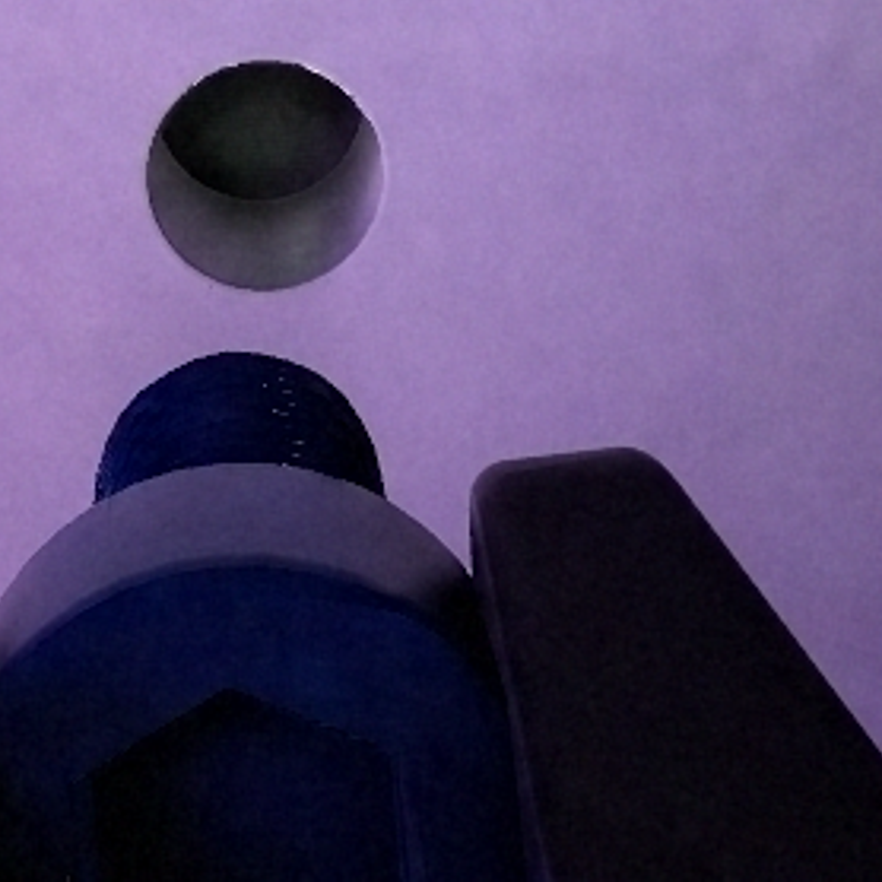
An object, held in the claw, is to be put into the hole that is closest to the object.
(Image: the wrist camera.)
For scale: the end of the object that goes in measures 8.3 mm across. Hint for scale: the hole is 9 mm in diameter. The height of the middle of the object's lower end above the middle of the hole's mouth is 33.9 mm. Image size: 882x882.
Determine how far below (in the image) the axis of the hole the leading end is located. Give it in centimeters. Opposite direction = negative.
0.08
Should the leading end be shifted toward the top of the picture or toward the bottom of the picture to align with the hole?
Up
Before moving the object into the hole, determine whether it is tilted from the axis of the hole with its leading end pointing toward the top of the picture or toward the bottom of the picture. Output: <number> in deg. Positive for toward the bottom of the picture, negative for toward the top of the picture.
4
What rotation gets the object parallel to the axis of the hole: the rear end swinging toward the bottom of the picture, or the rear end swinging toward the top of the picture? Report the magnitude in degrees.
Down, 4°
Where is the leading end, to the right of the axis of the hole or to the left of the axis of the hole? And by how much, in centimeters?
Left, 0.14 cm
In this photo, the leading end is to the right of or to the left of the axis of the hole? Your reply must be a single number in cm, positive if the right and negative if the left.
-0.14
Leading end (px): [239, 486]
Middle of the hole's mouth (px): [265, 176]
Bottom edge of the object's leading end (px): [239, 626]
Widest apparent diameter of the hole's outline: 233 px
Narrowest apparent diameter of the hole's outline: 223 px
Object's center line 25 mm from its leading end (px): [231, 792]
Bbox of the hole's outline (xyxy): [149, 63, 381, 288]
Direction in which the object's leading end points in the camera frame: [-0.04, -0.08, 1.00]
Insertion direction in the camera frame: [-0.06, -0.15, 0.99]
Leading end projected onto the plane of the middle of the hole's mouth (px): [228, 196]
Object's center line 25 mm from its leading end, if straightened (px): [252, 873]
